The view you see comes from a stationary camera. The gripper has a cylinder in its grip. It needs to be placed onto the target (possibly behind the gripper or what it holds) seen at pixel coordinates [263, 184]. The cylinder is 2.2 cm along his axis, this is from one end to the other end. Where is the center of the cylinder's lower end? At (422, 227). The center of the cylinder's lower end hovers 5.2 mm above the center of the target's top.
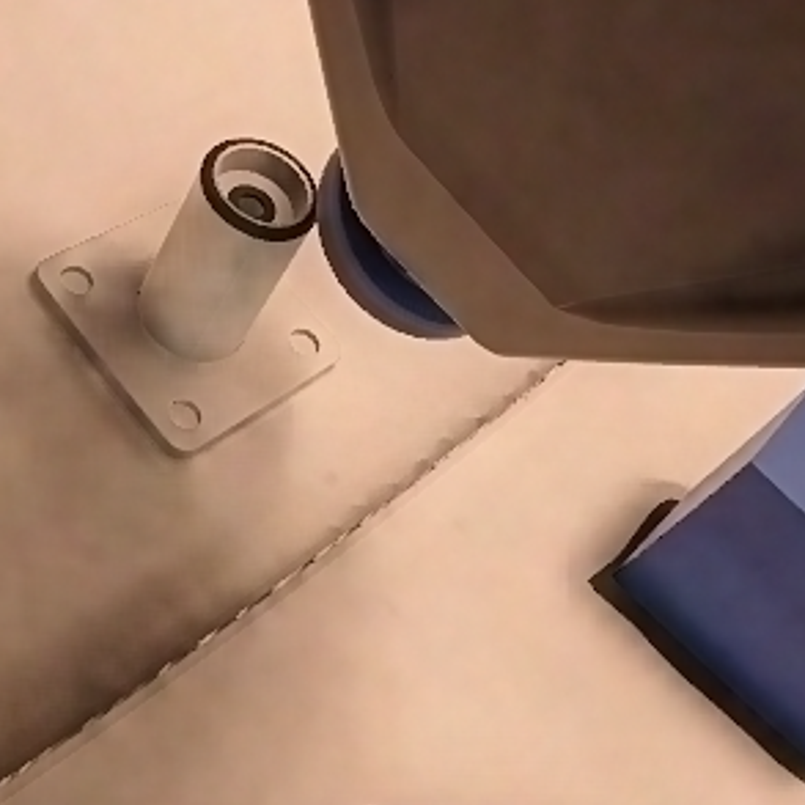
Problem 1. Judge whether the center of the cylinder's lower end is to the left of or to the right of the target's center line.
right

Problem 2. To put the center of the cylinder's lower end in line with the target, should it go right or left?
left

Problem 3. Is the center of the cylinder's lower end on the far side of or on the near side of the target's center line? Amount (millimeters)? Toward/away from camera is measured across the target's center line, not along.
near side, 0.9 mm

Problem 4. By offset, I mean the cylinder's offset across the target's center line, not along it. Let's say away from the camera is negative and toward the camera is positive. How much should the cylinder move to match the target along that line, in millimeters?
-0.9 mm

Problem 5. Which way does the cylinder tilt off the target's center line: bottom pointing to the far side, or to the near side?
far side

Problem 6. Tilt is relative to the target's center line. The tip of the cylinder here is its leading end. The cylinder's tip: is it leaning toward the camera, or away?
away

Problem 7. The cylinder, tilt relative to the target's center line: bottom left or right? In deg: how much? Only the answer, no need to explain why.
left, 10 degrees

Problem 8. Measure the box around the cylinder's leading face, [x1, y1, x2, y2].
[312, 117, 524, 342]

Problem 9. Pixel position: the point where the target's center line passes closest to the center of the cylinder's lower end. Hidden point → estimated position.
(292, 132)

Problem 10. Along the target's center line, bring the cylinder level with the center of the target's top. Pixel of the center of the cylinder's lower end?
(388, 275)

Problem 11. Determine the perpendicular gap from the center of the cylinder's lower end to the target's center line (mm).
10.0 mm
